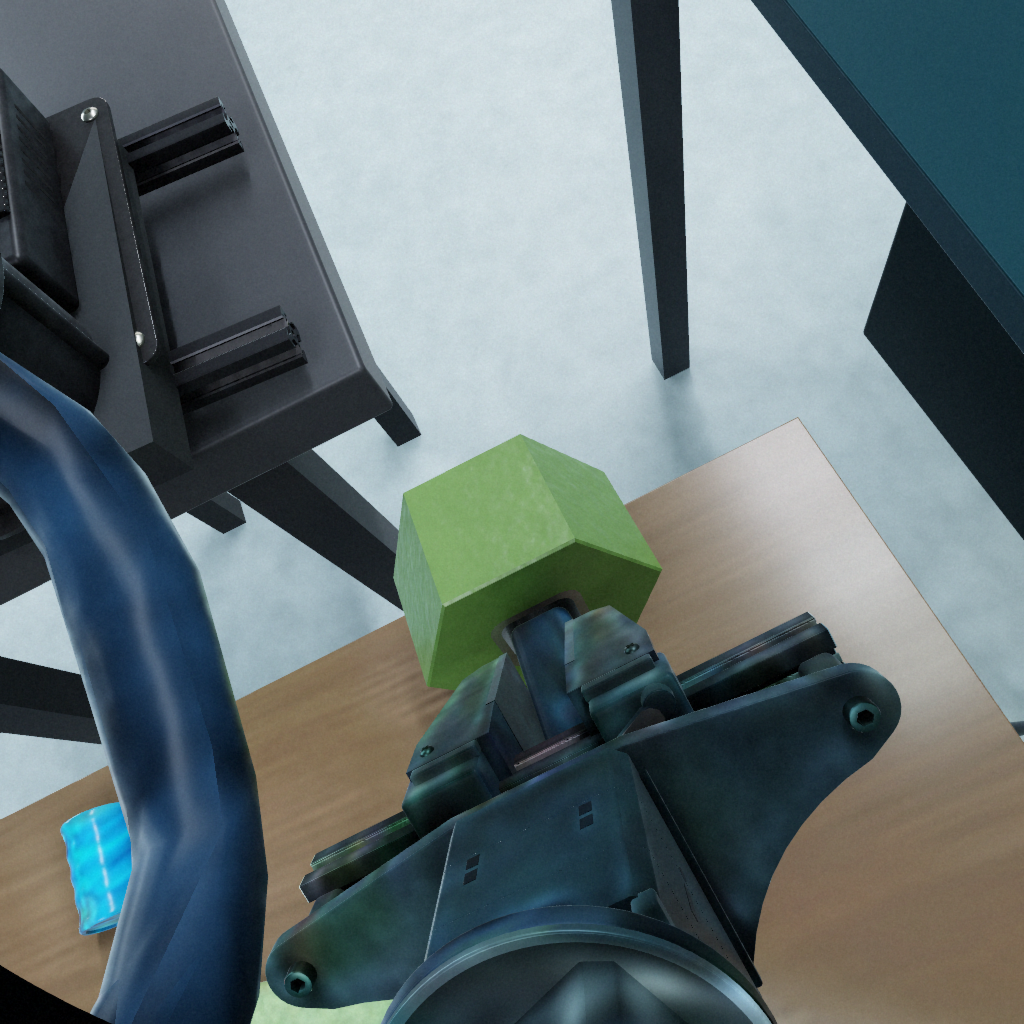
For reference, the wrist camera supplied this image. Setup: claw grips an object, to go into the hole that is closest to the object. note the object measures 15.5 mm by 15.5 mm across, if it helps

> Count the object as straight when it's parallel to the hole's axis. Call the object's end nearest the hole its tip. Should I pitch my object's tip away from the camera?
No.
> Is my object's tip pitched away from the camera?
Yes.
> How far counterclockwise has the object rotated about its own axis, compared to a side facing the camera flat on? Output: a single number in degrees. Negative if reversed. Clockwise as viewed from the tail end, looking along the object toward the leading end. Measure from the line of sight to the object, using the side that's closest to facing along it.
9.5
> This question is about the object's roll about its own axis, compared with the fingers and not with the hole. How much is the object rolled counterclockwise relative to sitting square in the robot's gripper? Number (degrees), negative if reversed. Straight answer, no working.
-0.8
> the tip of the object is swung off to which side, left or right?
right
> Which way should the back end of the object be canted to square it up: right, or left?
It should be canted right.
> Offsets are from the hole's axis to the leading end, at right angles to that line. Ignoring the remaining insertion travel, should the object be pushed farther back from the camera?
Yes.
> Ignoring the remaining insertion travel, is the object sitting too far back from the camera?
No.
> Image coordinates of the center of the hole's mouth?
(544, 629)
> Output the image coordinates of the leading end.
(544, 628)
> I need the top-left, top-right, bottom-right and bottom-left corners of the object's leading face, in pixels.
(506, 626), (560, 599), (581, 630), (529, 655)
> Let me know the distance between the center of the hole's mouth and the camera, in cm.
20.3 cm
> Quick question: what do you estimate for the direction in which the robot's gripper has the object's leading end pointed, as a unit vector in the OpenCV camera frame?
[-0.26, -0.65, 0.71]
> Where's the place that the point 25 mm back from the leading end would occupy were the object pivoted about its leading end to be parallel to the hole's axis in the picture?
(583, 716)
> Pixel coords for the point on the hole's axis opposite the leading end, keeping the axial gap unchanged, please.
(549, 639)
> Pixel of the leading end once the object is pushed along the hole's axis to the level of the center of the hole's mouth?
(540, 618)
